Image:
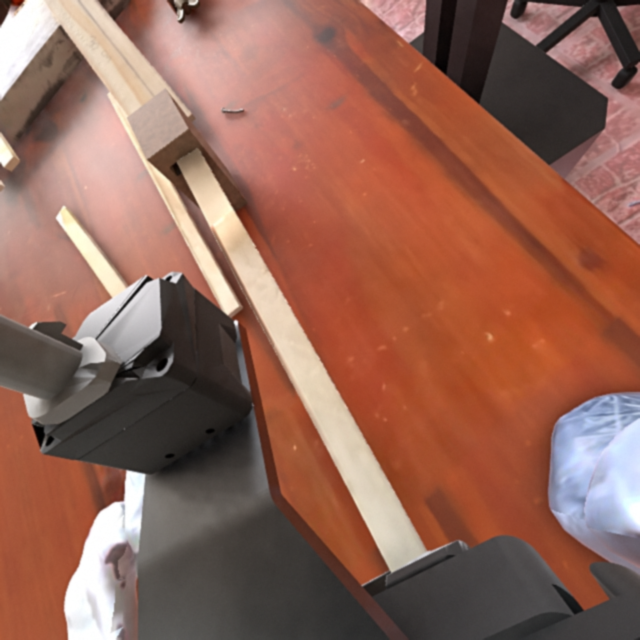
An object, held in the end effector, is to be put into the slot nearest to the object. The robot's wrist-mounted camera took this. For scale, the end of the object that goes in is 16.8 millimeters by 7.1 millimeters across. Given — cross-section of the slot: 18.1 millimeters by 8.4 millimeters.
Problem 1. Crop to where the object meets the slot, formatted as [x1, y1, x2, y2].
[120, 120, 220, 220]
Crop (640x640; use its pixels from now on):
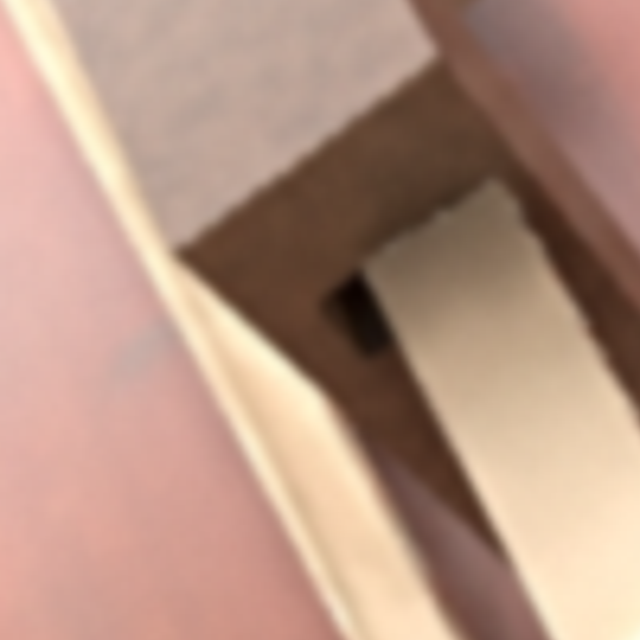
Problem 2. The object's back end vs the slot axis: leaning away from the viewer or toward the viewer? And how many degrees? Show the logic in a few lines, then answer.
Leading end at [443, 241]
50 mm back along its center line: [635, 594]
If it were straight, that would be at [633, 589]
The difference has a component of 5.6 px away from the viewer
At about 8.14 px/mm, that's 5.6 / 8.14 = 0.7 mm
Its back end leans asin(0.7 / 50) = 1° that way, so its leading end points toward the viewer
=> away, 1°
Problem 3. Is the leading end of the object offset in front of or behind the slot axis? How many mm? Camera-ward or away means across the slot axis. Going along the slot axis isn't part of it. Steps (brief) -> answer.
Leading end at [443, 241], slot at [410, 283]
Gap along the axis ≈ 0.8 mm
Pushed straight in, it lands at [440, 236]
Its miss has a component of 31.7 px toward the viewer
Scale that way ≈ 9.34 px/mm
Offset = 31.7 / 9.34 = 3.4 mm
=> in front, 3.4 mm
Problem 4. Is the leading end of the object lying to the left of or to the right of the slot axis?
right
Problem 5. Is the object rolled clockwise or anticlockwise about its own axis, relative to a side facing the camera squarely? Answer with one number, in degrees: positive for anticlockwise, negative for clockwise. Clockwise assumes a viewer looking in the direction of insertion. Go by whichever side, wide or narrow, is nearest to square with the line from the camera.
7
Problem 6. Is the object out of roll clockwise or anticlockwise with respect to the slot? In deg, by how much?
clockwise, 6°
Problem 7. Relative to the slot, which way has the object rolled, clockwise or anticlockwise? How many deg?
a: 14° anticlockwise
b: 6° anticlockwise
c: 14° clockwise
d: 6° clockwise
d
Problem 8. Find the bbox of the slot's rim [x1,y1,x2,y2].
[322, 205, 496, 356]
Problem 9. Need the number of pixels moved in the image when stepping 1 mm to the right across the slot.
9.9
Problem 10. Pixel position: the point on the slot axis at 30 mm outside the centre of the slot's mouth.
[517, 484]
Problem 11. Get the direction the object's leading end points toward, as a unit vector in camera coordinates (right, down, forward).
[-0.49, -0.82, 0.30]
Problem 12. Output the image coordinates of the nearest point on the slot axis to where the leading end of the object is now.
[413, 288]
